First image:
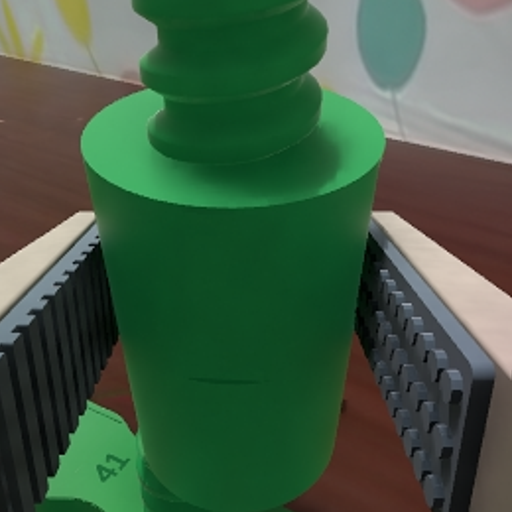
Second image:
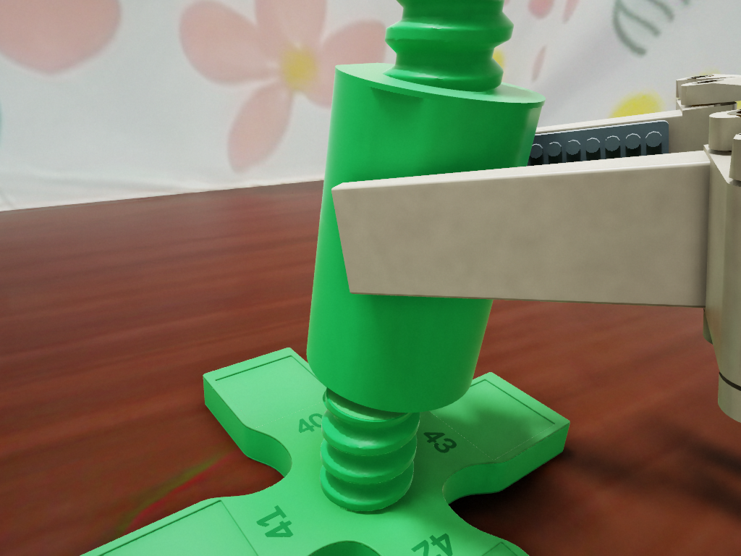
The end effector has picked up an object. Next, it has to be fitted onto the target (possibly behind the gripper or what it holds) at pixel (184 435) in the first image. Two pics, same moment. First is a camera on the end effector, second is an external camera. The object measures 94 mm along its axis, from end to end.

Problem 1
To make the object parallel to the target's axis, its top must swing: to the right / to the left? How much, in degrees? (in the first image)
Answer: 0.8 deg right
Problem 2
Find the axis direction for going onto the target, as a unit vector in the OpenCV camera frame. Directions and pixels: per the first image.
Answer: [-0.01, 0.80, 0.60]
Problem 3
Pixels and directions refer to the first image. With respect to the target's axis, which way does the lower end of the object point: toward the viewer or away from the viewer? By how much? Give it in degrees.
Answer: 4.6 deg away
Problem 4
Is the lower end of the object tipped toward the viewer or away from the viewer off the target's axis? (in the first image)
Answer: Away
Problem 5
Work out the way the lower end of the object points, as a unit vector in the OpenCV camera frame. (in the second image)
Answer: [-0.13, 0.89, 0.44]
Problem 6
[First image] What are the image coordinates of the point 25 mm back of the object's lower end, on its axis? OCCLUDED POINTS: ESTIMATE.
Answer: (237, 343)
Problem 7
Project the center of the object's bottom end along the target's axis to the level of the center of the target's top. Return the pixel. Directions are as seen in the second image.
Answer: (389, 367)
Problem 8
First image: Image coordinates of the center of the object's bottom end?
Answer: (238, 425)
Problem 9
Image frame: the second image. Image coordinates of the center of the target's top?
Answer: (371, 392)
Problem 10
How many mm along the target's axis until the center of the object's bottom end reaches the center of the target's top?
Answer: 2.9 mm
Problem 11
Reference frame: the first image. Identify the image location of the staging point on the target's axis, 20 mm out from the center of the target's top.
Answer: (178, 367)
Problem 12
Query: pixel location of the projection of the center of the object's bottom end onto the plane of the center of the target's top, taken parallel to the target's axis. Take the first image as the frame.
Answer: (238, 434)
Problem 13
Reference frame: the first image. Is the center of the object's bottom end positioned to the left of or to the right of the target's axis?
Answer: Right
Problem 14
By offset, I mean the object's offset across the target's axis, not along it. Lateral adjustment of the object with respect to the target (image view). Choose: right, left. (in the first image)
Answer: Left
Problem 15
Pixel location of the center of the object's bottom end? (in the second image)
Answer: (390, 357)
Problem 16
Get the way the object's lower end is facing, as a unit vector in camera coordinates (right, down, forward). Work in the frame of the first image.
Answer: [0.00, 0.74, 0.67]
